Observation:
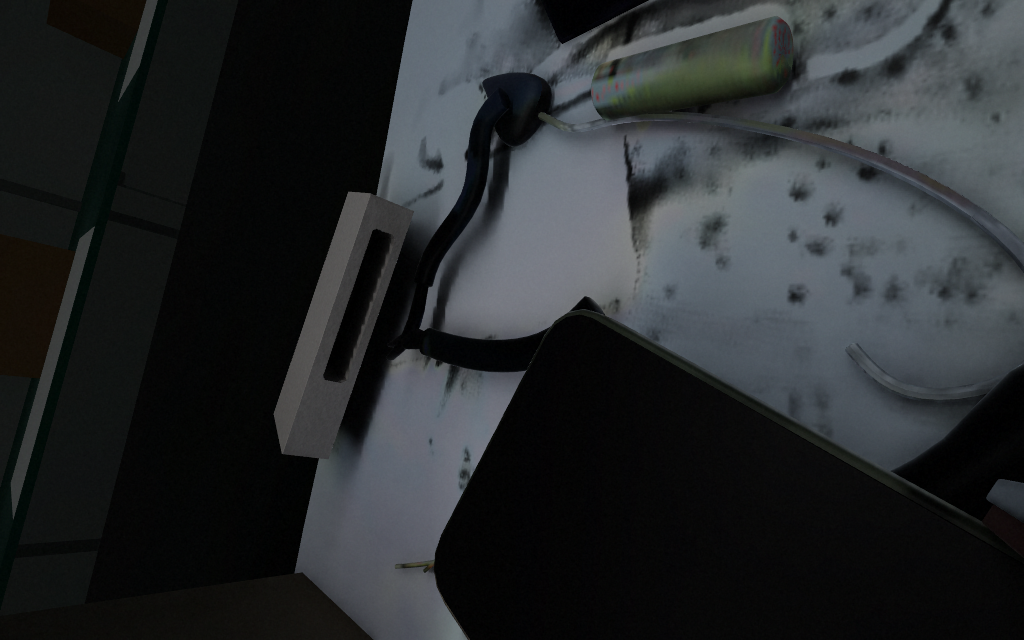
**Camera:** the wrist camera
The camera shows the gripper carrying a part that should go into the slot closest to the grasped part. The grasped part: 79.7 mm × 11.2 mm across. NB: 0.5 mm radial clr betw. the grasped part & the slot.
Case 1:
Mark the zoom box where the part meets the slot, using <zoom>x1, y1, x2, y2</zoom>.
<zoom>310, 50, 900, 640</zoom>
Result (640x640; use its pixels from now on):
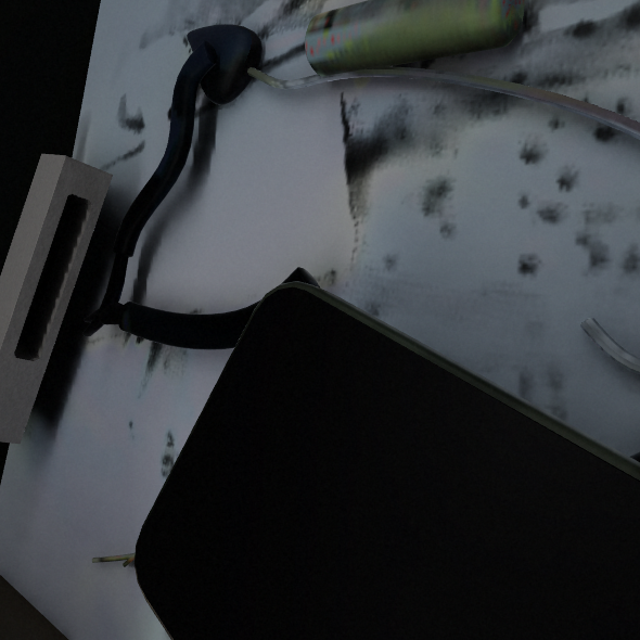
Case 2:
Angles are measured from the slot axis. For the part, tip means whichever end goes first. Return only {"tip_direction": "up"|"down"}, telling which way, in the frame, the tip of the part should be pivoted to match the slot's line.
{"tip_direction": "down"}
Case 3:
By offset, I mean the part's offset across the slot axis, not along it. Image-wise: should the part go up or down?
Up
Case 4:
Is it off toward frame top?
No
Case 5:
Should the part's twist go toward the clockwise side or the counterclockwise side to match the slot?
counterclockwise
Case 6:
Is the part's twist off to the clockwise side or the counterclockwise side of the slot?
clockwise
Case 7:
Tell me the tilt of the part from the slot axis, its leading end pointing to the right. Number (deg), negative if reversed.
-10
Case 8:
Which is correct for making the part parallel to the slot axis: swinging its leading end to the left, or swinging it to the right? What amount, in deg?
10° right
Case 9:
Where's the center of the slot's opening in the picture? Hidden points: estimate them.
(53, 279)
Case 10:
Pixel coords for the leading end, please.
(208, 422)
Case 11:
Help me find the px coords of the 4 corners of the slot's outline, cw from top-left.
(68, 192), (93, 202), (38, 362), (12, 357)
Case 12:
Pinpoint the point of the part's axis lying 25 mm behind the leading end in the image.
(281, 492)
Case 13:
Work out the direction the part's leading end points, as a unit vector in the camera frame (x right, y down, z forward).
[-0.60, -0.41, 0.68]
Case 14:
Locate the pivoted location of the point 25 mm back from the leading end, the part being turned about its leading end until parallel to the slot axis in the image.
(267, 477)
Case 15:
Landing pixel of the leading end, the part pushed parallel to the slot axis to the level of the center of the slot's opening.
(57, 281)
